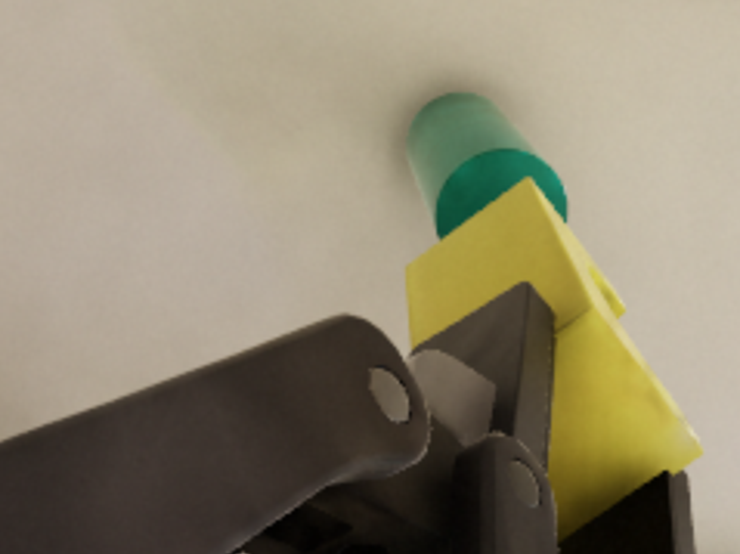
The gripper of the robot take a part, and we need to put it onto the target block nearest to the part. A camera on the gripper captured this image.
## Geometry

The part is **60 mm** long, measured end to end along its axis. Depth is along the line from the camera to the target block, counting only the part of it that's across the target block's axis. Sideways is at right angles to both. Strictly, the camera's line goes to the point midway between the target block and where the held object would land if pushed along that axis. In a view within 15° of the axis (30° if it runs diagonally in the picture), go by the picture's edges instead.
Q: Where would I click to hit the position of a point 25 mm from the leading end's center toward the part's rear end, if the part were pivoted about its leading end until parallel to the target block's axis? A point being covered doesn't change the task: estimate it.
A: (539, 333)

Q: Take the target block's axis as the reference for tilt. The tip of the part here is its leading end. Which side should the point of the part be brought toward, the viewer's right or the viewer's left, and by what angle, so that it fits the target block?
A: The viewer's left, 4°

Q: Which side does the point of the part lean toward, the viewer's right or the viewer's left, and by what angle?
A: The viewer's right, 4°

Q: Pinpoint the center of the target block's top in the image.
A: (502, 215)

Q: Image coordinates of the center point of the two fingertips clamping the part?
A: (558, 409)

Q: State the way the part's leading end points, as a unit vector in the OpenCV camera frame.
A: [-0.07, -0.35, 0.93]

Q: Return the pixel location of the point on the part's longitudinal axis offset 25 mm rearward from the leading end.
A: (529, 335)

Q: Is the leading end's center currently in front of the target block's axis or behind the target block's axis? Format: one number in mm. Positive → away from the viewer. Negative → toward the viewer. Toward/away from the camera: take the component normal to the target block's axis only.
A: 4.2

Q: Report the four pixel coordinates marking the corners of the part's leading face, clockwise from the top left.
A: (402, 268), (528, 175), (615, 289), (494, 375)

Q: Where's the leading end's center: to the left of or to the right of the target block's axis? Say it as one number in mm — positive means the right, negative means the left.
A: -4.7

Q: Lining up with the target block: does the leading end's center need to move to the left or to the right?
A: right

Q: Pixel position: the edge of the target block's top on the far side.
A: (533, 270)

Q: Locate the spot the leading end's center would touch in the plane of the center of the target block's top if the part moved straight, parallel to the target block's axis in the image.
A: (492, 242)
